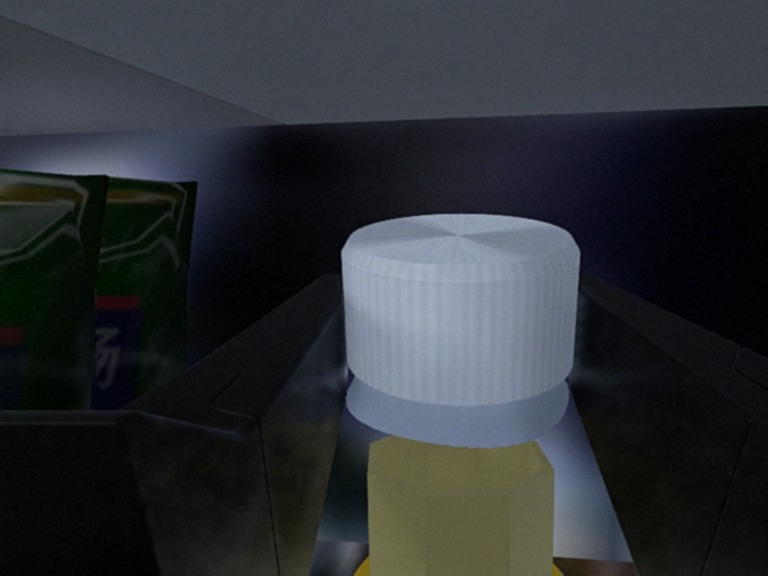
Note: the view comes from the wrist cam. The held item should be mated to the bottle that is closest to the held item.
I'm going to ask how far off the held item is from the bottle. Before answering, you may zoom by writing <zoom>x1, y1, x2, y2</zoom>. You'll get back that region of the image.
<zoom>290, 216, 650, 576</zoom>
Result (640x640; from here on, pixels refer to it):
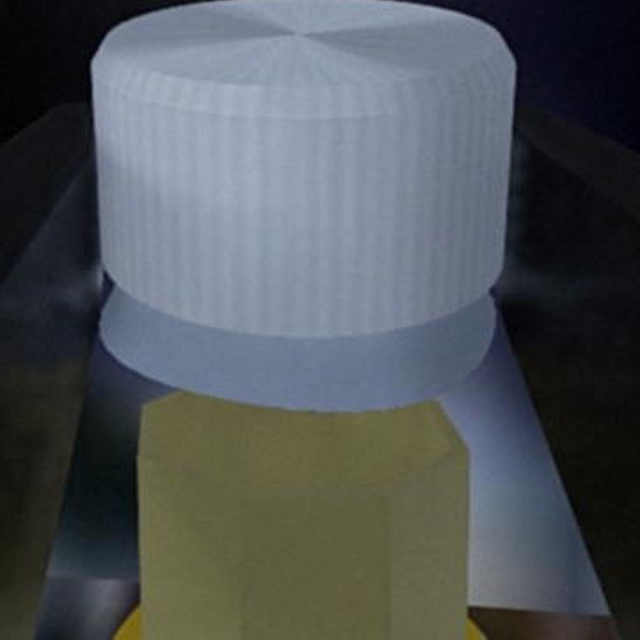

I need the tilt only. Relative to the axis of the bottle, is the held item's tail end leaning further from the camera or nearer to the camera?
nearer

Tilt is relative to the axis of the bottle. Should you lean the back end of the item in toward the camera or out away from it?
away

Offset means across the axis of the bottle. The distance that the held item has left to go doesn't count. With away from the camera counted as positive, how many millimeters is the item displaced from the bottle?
4 mm

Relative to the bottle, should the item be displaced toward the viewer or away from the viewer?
Toward the viewer

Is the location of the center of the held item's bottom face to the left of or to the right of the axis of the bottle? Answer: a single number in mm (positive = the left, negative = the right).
0

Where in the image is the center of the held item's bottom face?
x=297, y=306

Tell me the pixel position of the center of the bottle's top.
x=297, y=425

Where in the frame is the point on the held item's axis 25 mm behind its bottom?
x=299, y=49

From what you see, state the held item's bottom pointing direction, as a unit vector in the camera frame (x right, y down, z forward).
[0.03, 0.95, 0.30]

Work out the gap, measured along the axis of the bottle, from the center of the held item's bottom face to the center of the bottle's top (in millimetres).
10 mm

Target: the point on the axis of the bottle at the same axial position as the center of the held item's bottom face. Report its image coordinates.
x=297, y=317

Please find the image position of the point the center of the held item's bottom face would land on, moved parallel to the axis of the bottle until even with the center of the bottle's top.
x=297, y=411

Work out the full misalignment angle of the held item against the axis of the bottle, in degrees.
10.3 degrees
